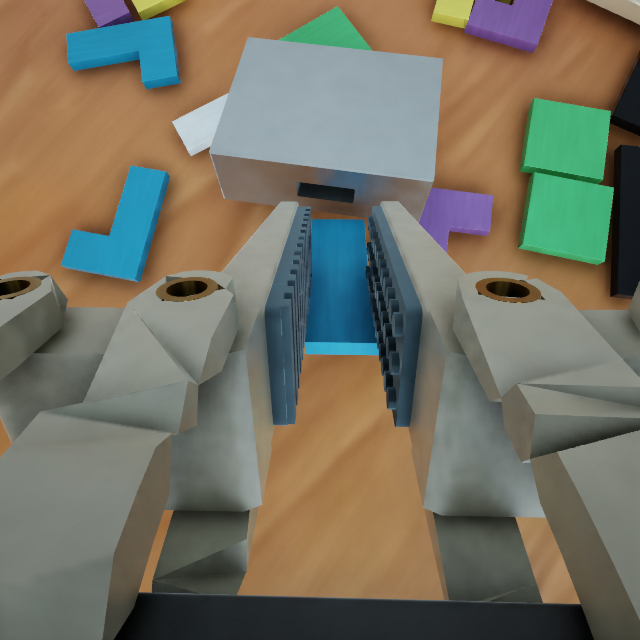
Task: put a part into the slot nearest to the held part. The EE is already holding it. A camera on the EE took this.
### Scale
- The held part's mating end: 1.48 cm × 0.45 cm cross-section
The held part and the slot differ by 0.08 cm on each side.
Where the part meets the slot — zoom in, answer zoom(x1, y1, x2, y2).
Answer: zoom(210, 150, 490, 430)
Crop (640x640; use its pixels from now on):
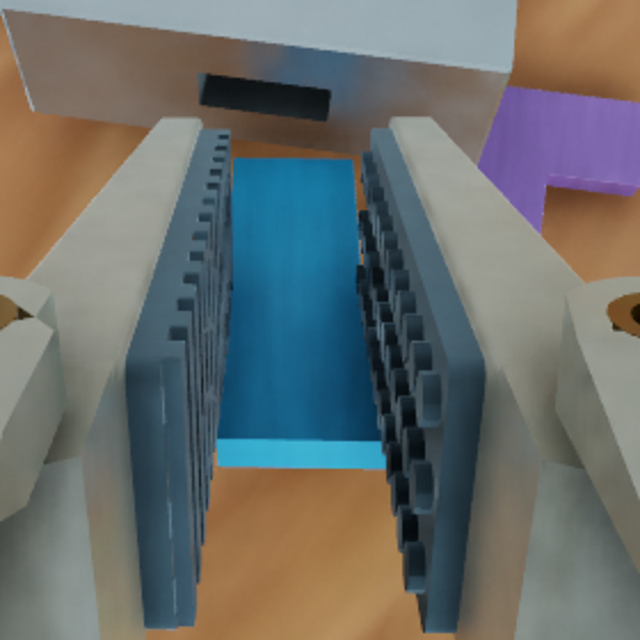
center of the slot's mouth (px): (263, 97)
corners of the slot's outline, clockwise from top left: (196, 72), (331, 89), (327, 122), (199, 105)
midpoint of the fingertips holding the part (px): (294, 223)
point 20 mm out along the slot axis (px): (236, 236)
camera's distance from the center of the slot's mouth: 12.5 cm
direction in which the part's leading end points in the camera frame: [0.02, -0.74, 0.67]
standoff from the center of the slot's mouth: 6.0 mm
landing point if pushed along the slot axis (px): (299, 133)
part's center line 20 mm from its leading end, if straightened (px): (268, 312)

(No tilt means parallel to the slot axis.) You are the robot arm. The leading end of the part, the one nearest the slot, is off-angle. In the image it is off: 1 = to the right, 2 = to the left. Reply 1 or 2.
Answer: 2

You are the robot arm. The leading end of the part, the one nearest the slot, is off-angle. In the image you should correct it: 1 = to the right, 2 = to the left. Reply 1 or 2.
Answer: 1

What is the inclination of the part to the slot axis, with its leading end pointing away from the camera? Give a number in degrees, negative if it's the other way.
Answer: +20

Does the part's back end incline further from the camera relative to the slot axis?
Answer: no

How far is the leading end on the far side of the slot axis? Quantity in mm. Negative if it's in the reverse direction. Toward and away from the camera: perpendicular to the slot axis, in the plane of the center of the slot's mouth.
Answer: +5.6

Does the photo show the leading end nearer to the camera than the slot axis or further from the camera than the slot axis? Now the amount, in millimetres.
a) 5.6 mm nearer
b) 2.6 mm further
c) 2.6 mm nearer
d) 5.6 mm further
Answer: d
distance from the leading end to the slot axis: 7.7 mm
